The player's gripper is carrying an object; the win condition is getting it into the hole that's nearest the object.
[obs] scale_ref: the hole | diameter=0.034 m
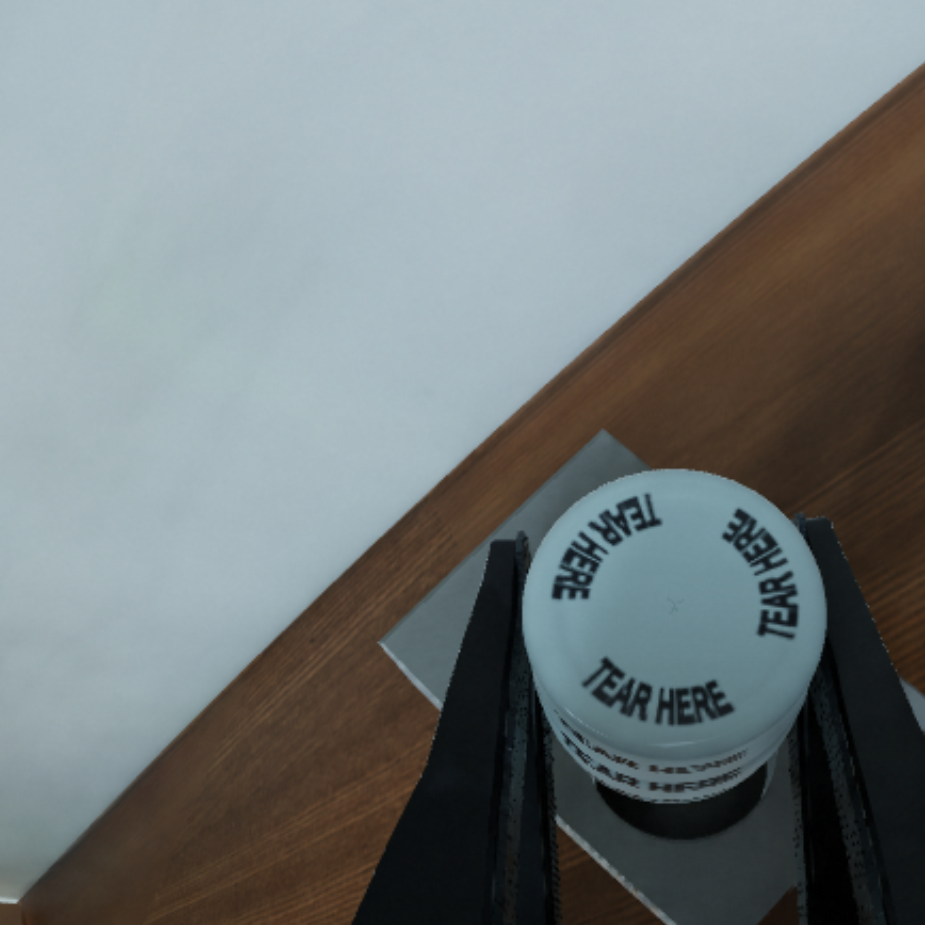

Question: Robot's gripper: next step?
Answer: Move the object 2.3 mm right and 2.7 mm up in the image. Then push it straight in.
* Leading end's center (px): (670, 682)
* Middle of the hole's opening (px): (681, 745)
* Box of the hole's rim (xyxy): [586, 654, 777, 839]
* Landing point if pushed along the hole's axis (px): (669, 760)
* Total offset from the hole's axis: 3.5 mm
